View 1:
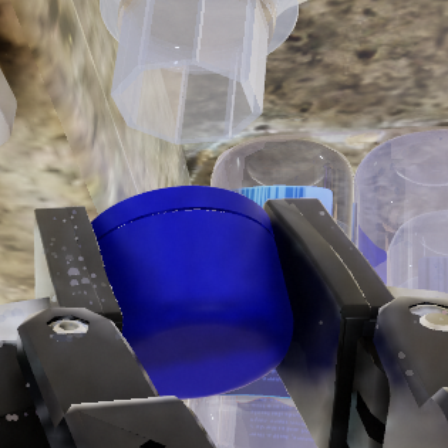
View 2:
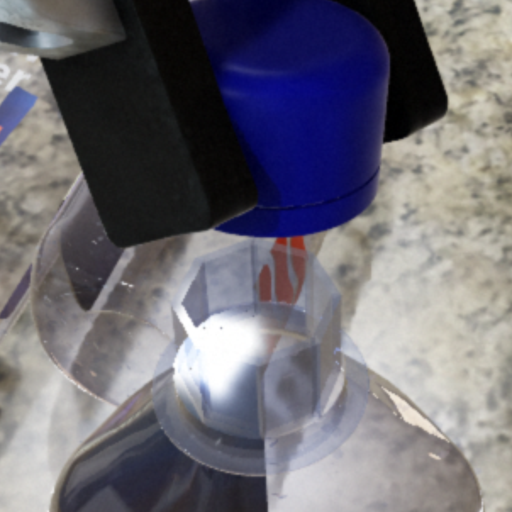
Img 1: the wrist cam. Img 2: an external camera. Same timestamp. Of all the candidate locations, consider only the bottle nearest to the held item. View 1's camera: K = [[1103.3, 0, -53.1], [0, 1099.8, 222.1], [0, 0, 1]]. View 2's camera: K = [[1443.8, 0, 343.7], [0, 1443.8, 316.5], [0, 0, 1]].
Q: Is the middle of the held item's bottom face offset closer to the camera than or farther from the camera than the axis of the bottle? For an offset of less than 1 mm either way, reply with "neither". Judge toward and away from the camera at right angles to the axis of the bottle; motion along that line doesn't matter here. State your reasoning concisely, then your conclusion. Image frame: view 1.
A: View 1: leading end at [172, 242], bottle at [185, 104]
View 2: leading end at [264, 177], bottle at [256, 299]
Let g be the gap along the axis, d the offset away from view 1's camera, and s the offset to the right in view 1
s ≈ 0.6 mm
In view 1 it looks 21.0 mm out along the axis: 0.81 g + 0.58 d = 21.0
In view 2 it looks 15.4 mm out along the axis: 0.66 g - 0.5 d + 0.56 s = 15.4
Solving: g = 24.4 mm, d = 2.1 mm
So: Farther
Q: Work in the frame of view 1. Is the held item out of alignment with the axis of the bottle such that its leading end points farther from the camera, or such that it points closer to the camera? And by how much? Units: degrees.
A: Farther, 6 degrees
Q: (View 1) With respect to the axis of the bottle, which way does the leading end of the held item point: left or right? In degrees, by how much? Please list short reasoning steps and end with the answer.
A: Leading end at [172, 242]
20 mm back along its center line: [193, 359]
If it were straight, that would be at [158, 364]
The difference has a component of 33.2 px right
At about 7.2 px/mm, that's 33.2 / 7.2 = 4.6 mm
Its rear end leans asin(4.6 / 20) = 13° that way, so its leading end points left
So: Left, 13 degrees
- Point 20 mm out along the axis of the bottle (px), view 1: [172, 210]
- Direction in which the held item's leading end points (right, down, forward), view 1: [-0.02, -0.81, 0.58]
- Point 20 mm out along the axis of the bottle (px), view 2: [251, 198]
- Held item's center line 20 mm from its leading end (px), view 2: [270, 31]
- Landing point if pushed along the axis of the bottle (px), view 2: [269, 303]
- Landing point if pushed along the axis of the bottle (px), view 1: [188, 111]
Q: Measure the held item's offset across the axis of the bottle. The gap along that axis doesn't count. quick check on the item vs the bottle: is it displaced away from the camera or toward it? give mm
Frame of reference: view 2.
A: toward the camera, 0.9 mm
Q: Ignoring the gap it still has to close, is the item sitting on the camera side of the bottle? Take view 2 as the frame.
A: Yes
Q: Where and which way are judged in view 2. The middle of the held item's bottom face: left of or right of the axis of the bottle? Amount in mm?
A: Right, 1.8 mm
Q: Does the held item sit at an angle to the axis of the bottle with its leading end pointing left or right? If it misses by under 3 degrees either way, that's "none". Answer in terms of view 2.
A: Left
